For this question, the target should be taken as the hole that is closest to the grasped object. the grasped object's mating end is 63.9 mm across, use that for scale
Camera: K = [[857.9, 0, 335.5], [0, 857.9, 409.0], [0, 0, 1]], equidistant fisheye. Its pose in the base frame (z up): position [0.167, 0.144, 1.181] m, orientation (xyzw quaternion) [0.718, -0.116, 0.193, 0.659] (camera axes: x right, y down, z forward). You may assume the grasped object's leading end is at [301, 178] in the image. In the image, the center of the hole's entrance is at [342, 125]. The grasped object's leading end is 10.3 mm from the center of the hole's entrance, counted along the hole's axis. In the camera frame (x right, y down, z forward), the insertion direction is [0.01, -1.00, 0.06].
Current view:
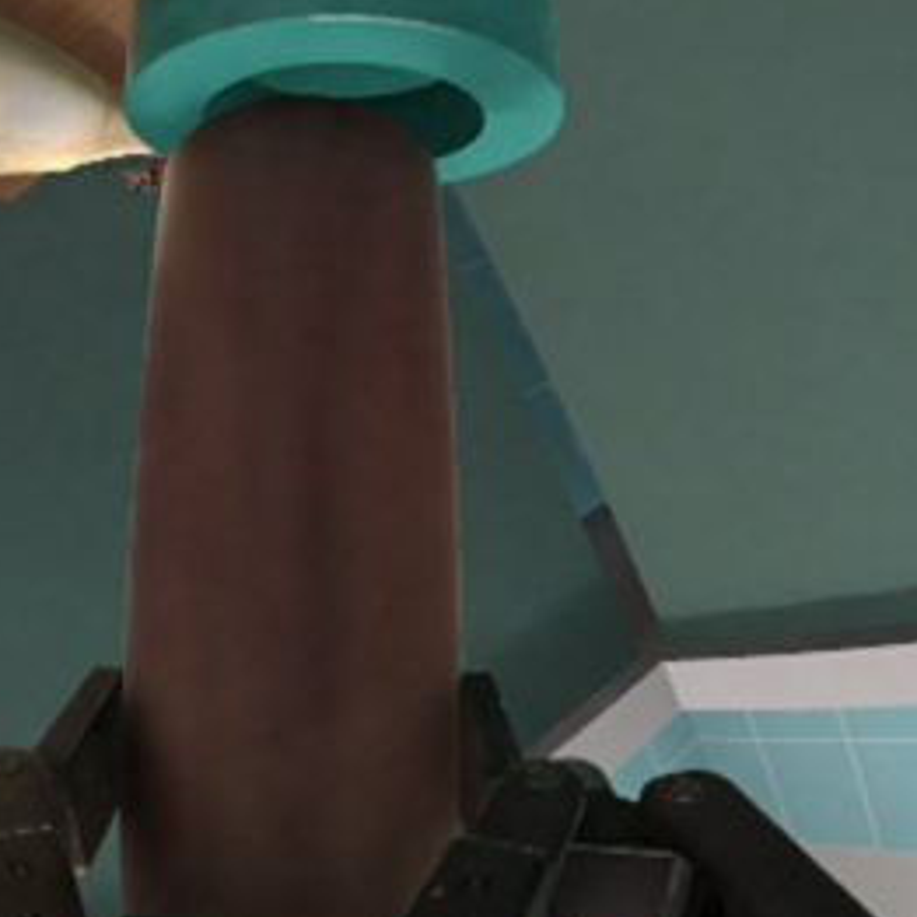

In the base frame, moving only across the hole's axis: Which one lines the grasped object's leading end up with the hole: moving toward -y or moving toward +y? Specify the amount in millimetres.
+y, 9 mm

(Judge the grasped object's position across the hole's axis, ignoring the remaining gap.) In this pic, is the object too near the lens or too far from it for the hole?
Too far

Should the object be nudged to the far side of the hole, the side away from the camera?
No

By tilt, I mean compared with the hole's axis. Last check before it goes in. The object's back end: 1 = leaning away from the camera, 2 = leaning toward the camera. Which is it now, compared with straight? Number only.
2

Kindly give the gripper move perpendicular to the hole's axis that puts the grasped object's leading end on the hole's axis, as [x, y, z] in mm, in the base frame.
[7.8, 9.1, 4.2]

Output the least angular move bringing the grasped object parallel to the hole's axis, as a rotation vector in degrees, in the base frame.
[15, 1, 7]

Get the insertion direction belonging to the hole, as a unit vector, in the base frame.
[0.43, 0.04, -0.90]

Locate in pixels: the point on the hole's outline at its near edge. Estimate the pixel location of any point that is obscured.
[347, 61]

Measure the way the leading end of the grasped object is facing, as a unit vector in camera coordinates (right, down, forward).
[0.00, -0.94, 0.35]

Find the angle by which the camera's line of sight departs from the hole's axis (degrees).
67 degrees

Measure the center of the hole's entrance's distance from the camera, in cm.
19.9 cm

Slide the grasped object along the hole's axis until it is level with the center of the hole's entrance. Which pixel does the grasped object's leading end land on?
[302, 138]

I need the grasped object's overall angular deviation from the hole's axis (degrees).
17 degrees
